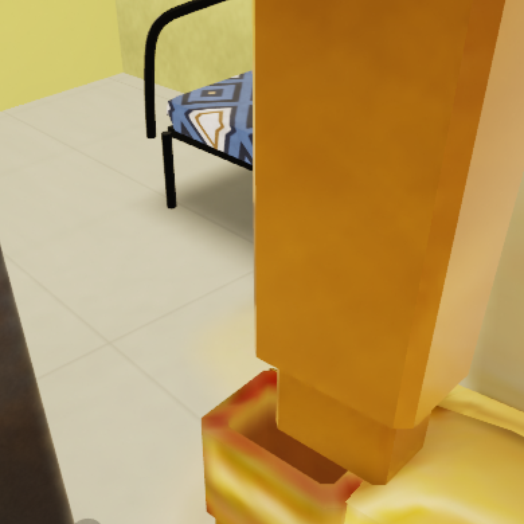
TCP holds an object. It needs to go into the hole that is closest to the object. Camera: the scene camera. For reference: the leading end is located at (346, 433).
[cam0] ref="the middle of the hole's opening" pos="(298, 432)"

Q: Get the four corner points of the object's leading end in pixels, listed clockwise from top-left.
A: (271, 424), (317, 385), (427, 442), (380, 490)
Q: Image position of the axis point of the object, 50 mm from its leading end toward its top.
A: (374, 209)
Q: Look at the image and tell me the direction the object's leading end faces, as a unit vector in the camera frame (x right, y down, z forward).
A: [0.12, 0.75, 0.66]
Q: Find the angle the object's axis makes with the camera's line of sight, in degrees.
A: 44 degrees
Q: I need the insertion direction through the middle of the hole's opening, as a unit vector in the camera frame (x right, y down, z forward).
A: [0.10, 0.75, 0.65]
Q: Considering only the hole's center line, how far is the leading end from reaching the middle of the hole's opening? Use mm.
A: 1.0 mm
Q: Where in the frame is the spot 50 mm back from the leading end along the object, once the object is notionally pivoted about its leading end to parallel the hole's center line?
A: (379, 207)
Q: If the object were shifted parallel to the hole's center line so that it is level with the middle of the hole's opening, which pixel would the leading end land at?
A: (346, 436)
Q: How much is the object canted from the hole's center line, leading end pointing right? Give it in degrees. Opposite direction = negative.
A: 1
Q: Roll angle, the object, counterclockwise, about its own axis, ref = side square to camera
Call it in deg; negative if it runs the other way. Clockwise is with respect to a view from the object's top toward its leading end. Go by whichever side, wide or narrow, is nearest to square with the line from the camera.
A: -30
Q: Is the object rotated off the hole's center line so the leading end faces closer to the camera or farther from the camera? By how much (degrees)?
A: farther, 1 degree
